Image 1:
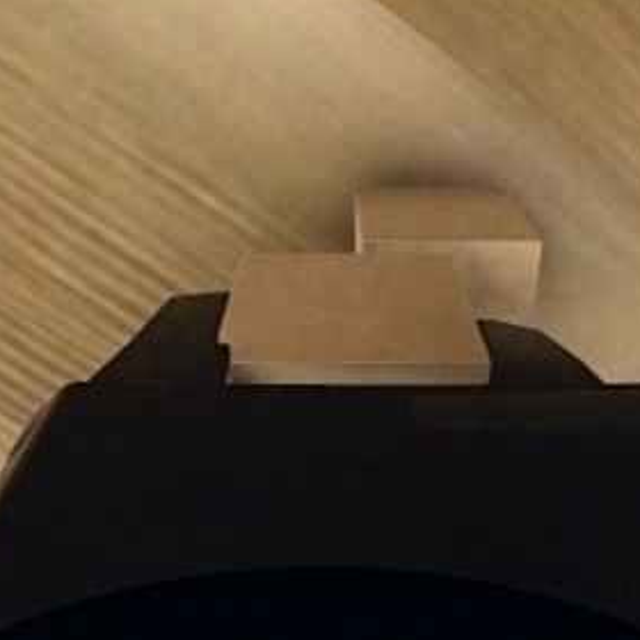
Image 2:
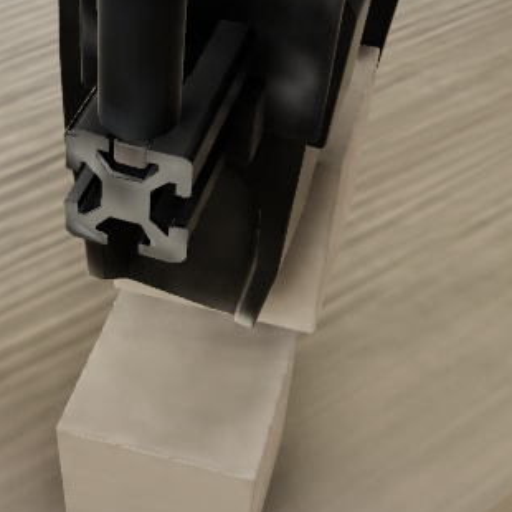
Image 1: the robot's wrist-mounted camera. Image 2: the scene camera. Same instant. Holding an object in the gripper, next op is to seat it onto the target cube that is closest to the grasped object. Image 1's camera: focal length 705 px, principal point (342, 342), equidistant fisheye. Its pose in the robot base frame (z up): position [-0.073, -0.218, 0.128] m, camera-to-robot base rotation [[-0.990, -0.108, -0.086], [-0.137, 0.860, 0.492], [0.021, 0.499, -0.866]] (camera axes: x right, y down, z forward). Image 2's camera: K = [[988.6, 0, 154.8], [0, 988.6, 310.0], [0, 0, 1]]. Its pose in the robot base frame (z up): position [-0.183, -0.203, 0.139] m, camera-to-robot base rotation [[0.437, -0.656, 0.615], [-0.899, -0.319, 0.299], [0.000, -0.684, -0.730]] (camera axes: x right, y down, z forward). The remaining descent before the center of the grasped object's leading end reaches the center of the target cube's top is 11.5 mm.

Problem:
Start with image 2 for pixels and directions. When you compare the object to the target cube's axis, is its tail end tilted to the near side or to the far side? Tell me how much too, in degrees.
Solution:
0°
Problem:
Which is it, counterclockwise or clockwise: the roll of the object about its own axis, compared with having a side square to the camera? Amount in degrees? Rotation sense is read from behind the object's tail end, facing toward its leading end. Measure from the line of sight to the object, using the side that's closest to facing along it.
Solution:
12° clockwise
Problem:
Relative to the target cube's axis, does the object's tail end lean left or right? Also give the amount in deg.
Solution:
0°
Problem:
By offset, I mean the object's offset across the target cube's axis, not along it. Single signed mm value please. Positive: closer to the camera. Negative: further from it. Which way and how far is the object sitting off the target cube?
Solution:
-15.9
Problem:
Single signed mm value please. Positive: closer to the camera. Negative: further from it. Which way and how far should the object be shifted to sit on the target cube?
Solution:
15.9
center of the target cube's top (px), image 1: (449, 322)
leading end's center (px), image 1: (346, 343)
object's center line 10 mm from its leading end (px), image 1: (347, 381)
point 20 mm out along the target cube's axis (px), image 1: (471, 391)
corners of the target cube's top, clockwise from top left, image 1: (361, 241), (543, 240), (524, 393), (361, 398)
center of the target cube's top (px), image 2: (182, 375)
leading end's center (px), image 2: (237, 244)
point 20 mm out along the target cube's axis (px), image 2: (185, 277)
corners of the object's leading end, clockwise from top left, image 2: (174, 168), (351, 204), (313, 335), (113, 288)
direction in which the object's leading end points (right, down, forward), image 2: [0.00, 0.69, 0.72]
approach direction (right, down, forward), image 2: [0.00, 0.68, 0.73]
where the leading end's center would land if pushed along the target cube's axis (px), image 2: (233, 299)
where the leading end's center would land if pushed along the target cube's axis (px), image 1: (344, 306)
